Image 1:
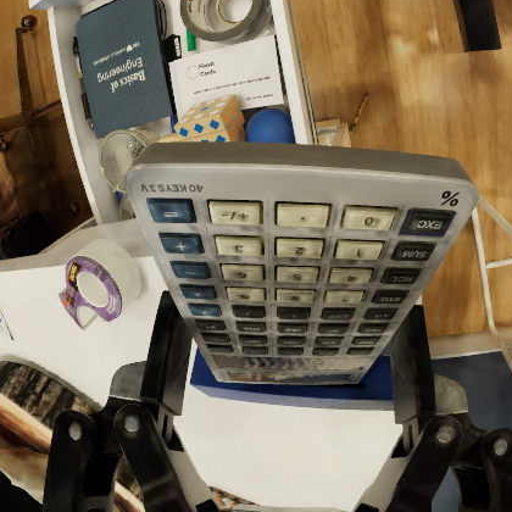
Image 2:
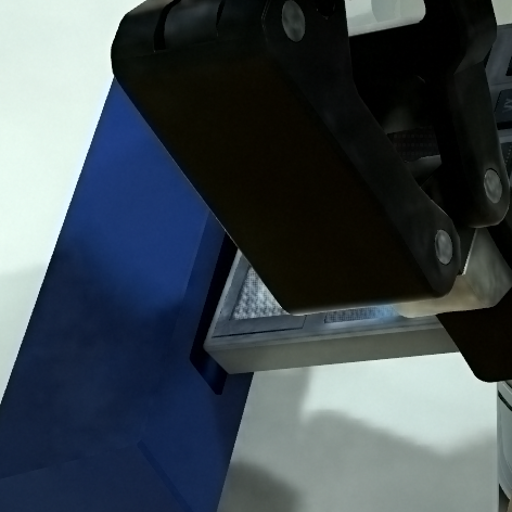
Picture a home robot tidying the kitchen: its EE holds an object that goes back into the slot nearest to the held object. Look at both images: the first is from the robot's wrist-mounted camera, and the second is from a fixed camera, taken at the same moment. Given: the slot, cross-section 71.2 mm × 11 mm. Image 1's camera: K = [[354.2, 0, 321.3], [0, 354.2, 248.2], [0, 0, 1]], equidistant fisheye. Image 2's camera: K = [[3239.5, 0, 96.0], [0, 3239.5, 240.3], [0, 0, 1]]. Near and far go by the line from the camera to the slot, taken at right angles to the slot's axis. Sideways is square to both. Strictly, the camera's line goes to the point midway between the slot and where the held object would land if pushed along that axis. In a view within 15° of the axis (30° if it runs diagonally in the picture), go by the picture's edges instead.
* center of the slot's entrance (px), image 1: (298, 374)
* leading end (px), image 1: (288, 375)
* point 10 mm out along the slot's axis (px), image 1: (295, 369)
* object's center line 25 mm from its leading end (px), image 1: (289, 360)
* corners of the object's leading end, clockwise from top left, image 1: (218, 364), (356, 366), (358, 383), (217, 381)
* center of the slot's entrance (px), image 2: (242, 245)
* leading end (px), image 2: (267, 212)
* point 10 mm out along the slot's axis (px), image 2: (290, 231)
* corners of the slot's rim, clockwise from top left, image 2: (264, 99), (291, 141), (219, 402), (188, 358)
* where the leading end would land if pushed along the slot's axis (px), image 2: (241, 220)
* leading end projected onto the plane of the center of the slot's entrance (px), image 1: (289, 378)
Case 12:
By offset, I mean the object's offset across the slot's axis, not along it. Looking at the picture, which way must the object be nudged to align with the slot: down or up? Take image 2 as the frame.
Down
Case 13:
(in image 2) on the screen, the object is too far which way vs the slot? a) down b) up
b
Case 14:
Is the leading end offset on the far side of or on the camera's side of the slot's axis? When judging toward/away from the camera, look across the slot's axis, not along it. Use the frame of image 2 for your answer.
far side
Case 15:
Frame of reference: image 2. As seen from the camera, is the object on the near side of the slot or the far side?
far
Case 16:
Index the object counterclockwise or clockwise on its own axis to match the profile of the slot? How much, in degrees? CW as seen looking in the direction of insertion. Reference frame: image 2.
6 degrees clockwise
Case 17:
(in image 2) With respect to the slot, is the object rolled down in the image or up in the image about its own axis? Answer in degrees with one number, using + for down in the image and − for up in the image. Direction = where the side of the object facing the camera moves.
6
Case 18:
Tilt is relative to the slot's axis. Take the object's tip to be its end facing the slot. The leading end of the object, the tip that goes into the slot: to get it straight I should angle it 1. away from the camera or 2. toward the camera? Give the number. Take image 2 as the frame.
2
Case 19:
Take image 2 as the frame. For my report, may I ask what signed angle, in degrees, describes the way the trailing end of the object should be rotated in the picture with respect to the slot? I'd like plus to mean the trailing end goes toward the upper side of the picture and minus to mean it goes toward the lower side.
+7°
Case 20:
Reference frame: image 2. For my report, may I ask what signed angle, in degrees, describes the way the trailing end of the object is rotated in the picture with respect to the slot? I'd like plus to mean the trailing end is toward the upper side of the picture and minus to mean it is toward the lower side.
-7°
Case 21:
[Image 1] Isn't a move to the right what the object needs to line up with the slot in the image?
Yes
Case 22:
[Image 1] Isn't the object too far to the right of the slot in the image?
No
